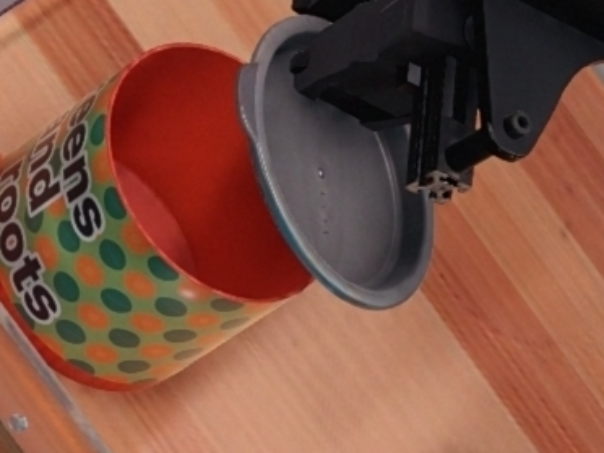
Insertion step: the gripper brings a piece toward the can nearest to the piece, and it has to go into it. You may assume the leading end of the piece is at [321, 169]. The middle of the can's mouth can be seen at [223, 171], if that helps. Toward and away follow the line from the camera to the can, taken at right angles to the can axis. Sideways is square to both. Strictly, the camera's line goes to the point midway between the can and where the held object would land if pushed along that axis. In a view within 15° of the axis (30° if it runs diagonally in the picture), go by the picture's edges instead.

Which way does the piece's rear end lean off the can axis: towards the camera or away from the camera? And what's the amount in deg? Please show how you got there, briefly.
Leading end at [321, 169]
10 mm back along its center line: [358, 155]
If it were straight, that would be at [349, 150]
The difference has a component of 5.8 px away from the camera
At about 3.14 px/mm, that's 5.8 / 3.14 = 1.8 mm
Its rear end leans asin(1.8 / 10) = 10° that way, so its leading end points towards the camera
=> Away, 10 degrees
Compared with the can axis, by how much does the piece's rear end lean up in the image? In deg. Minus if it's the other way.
-12
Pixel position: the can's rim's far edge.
[301, 118]
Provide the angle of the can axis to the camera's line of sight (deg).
46 degrees
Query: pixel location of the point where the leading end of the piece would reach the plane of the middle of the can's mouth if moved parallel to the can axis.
[241, 223]
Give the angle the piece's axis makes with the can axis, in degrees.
16 degrees
